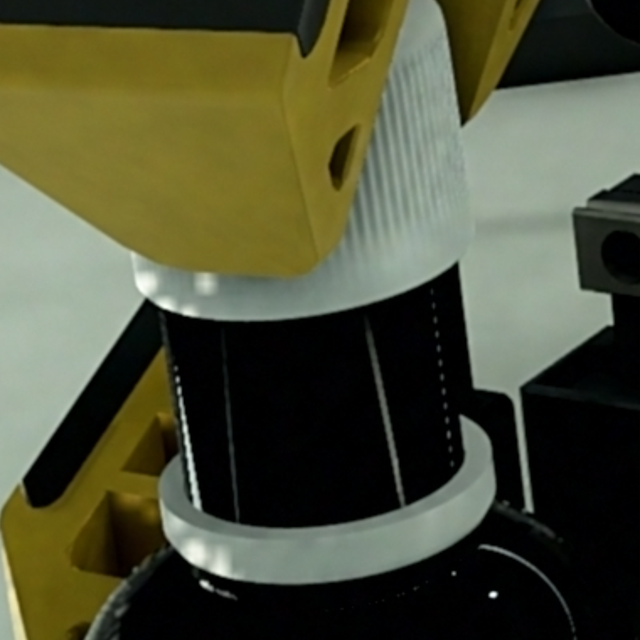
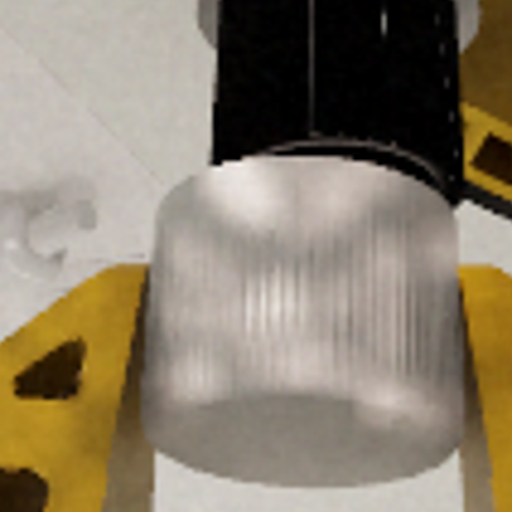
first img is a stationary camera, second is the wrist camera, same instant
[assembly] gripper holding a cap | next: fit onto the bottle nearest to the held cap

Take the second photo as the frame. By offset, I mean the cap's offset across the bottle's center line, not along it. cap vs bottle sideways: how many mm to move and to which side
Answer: 3 mm, right

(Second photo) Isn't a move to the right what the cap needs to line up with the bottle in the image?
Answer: Yes

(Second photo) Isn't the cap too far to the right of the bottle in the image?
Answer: No

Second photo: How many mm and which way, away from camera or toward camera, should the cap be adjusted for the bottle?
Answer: 2 mm toward the camera.

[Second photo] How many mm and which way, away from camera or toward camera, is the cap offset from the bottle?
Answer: 2 mm away from the camera.

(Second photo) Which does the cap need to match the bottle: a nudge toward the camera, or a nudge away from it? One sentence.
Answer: It needs a nudge toward the camera.
